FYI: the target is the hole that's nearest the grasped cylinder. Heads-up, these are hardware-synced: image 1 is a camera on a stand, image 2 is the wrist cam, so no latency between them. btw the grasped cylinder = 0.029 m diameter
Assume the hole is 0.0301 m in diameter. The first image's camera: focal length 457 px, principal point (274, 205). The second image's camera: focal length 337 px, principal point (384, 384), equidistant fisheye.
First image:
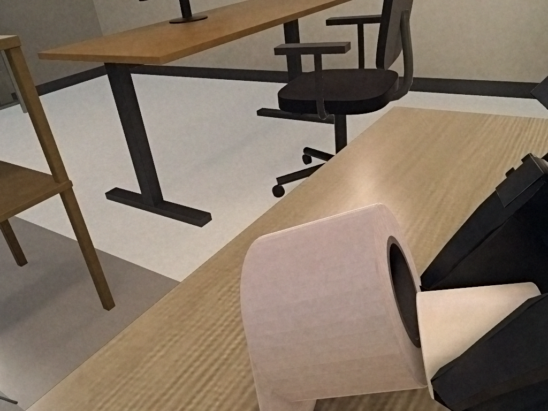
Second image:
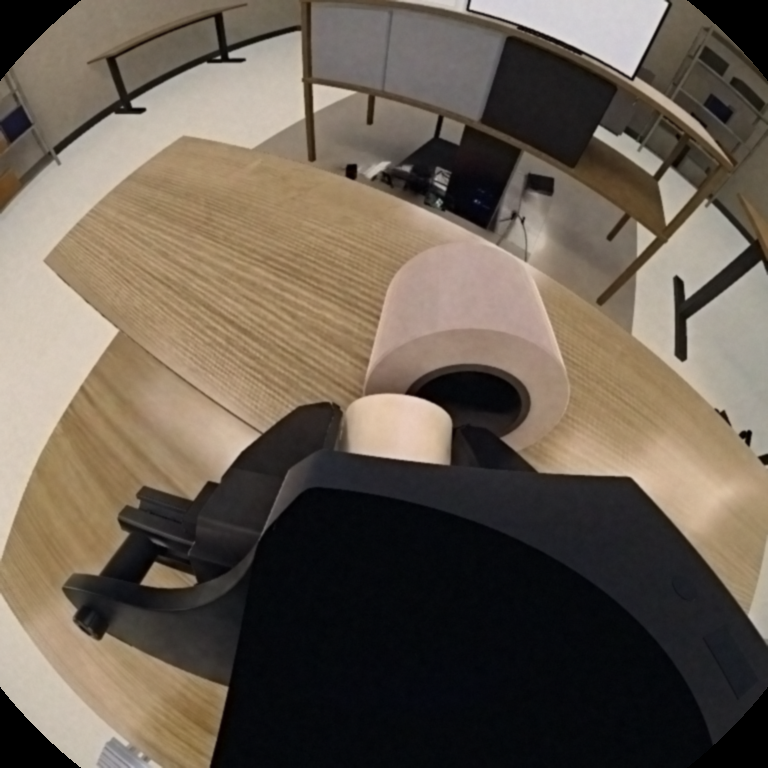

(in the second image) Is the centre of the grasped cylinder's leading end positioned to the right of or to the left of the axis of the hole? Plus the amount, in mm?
left, 18 mm
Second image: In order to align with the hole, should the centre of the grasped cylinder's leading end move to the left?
no
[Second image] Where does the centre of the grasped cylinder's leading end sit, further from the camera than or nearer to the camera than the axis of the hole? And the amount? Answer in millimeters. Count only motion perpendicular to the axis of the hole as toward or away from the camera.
further, 2 mm
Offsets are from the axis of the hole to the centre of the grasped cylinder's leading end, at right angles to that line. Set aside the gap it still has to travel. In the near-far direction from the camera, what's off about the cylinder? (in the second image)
It's too far from the camera.
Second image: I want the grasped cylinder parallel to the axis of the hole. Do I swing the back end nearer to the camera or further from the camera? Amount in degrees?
nearer, 9°
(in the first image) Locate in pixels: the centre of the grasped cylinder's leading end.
(424, 344)
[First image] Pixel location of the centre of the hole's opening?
(405, 290)
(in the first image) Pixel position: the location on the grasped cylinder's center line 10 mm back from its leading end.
(461, 342)
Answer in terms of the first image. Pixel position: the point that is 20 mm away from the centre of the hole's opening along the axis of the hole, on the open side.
(472, 276)
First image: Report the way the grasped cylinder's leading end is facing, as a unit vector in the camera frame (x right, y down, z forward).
[-0.93, 0.15, 0.32]
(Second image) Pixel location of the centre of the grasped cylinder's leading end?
(398, 420)
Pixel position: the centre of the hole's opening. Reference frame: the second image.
(466, 409)
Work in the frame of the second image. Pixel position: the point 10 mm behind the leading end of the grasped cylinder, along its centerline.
(394, 454)
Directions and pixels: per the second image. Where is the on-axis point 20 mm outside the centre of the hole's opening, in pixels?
(466, 476)
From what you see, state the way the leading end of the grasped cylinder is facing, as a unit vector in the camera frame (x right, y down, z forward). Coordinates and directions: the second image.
[0.13, -0.84, 0.53]
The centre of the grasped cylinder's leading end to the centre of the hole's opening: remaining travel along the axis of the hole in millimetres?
3 mm
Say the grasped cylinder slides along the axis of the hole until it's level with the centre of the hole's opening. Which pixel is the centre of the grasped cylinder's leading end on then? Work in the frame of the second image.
(400, 410)
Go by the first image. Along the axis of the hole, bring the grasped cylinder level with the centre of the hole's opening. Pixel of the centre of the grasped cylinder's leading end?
(412, 345)
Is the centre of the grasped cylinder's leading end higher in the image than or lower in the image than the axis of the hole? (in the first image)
lower
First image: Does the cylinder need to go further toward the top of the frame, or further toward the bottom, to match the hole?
Further toward the top
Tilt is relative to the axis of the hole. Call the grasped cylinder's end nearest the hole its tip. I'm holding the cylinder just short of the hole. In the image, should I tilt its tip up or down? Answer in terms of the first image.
Down
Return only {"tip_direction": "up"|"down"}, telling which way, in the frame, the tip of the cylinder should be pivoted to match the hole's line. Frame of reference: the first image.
{"tip_direction": "down"}
